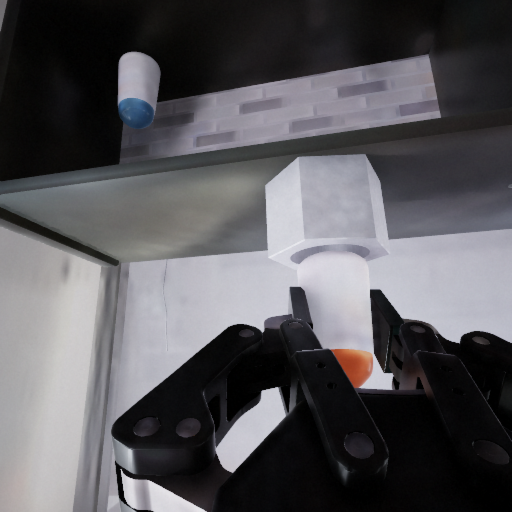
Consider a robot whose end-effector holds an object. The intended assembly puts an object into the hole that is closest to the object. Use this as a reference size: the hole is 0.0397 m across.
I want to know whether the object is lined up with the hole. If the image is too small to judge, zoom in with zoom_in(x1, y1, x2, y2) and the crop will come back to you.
zoom_in(230, 200, 430, 400)
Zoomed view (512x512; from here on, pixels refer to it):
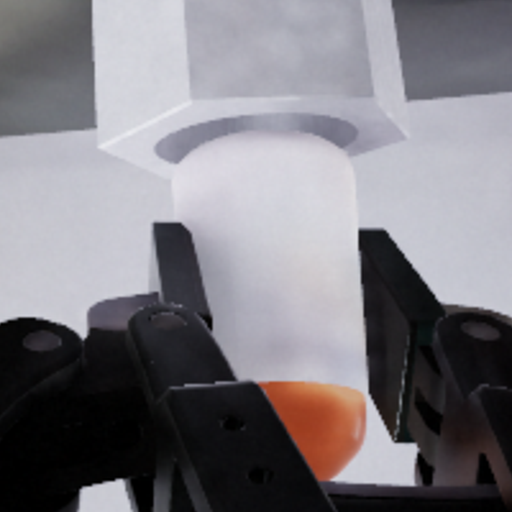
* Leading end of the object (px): [260, 165]
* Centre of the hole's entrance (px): [254, 144]
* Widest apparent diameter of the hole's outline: 205 px
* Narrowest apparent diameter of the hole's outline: 53 px
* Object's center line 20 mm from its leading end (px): [268, 260]
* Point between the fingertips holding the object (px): [262, 272]
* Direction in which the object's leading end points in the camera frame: [0.03, -0.89, 0.46]
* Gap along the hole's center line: 4.4 mm
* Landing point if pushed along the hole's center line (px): [258, 144]
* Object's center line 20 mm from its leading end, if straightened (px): [269, 266]
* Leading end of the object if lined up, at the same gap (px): [256, 165]
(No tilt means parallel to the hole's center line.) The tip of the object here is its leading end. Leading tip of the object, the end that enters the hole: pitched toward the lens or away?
Away
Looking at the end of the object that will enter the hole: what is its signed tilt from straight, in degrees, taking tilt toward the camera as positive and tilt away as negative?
-11.8°
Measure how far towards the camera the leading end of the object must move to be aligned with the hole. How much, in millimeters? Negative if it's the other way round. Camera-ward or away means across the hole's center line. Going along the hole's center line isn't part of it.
0.4
